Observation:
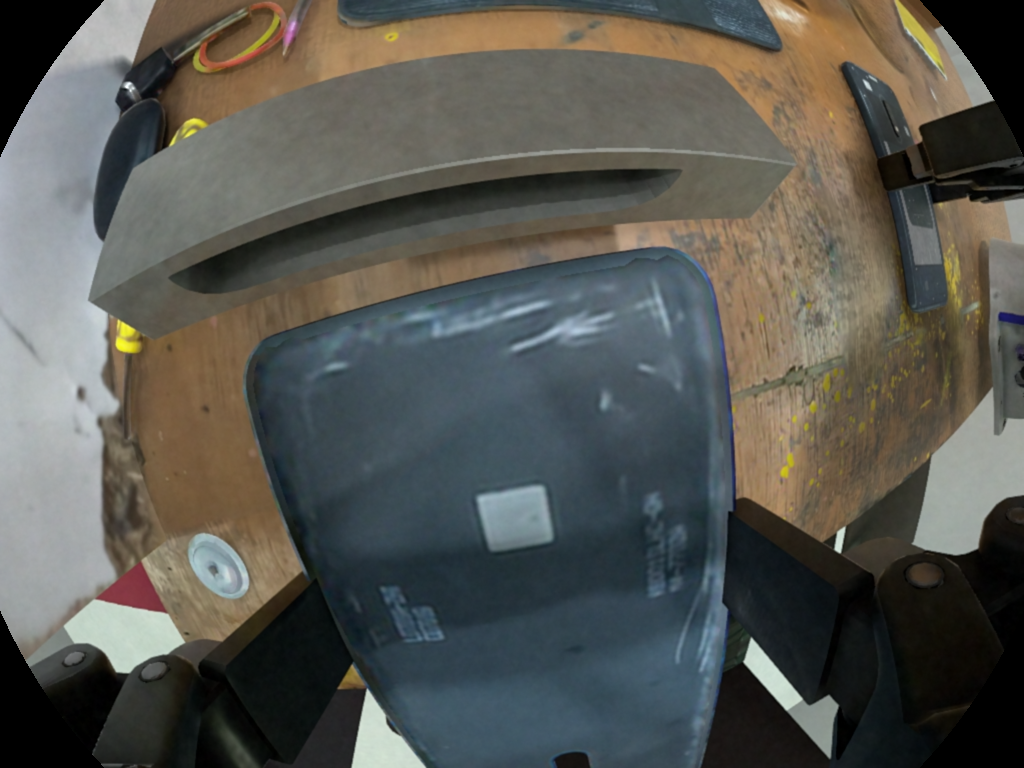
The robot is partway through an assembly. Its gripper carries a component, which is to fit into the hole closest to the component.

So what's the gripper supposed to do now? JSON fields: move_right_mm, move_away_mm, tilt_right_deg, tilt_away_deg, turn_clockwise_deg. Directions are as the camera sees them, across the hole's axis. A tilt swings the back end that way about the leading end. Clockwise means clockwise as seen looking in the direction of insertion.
{"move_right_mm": -2.3, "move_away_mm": -5.1, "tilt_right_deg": 0, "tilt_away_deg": -21, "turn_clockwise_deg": 9}
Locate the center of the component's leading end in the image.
(451, 285)
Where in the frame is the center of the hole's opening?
(422, 217)
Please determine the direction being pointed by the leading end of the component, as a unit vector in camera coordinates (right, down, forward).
[-0.21, -0.97, -0.11]
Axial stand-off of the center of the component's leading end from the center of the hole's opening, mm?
9.9 mm
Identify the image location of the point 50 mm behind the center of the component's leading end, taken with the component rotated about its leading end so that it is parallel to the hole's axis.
(538, 634)
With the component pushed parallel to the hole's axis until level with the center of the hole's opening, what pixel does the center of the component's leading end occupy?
(440, 234)
